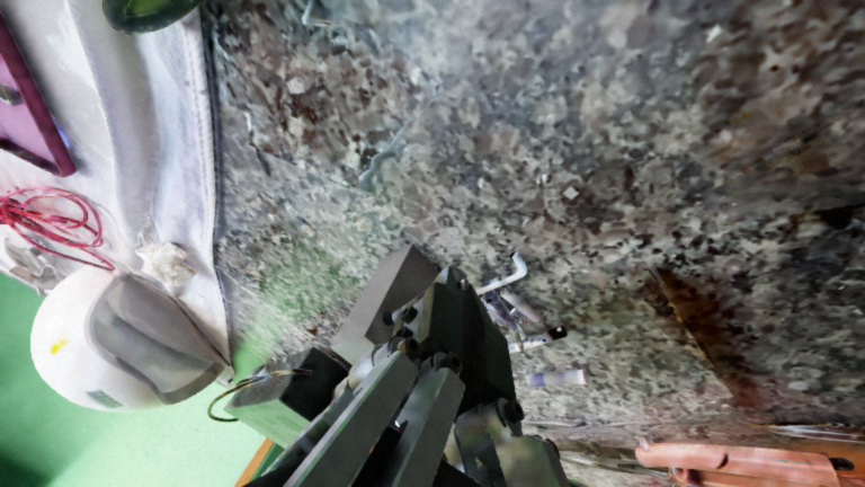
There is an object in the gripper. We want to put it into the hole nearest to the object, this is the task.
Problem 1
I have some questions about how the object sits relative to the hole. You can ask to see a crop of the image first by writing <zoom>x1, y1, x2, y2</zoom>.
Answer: <zoom>350, 260, 470, 380</zoom>
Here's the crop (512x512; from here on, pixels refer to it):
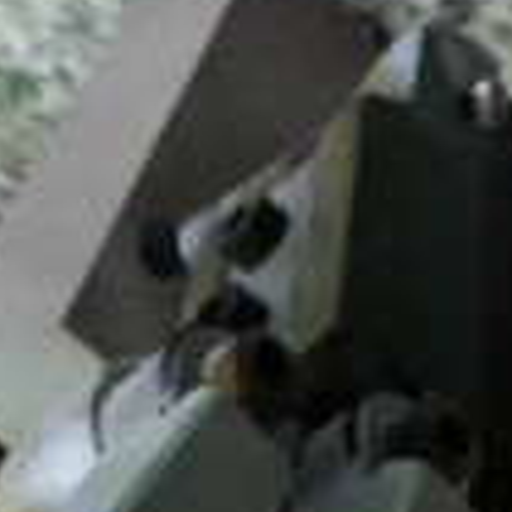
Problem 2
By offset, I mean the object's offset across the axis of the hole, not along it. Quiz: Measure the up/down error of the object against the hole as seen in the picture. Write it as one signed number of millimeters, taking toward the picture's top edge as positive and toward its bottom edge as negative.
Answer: -1.5 mm
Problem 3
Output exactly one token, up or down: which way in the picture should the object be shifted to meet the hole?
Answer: up
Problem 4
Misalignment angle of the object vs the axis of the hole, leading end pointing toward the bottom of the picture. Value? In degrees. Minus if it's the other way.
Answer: 10
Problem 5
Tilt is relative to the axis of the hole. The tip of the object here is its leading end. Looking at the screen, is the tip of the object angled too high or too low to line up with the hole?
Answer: Too low
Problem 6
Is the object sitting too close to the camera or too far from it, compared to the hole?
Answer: Too close
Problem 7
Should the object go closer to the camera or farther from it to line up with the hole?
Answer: Farther
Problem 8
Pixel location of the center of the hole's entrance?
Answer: (163, 248)
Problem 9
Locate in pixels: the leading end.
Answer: (199, 249)
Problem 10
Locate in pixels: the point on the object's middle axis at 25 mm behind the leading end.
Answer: (327, 165)
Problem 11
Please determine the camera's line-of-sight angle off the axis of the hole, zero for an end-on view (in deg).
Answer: 42
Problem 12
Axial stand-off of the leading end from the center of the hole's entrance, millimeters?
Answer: 8.1 mm
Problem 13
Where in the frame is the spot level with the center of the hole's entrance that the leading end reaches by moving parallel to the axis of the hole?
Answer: (157, 263)
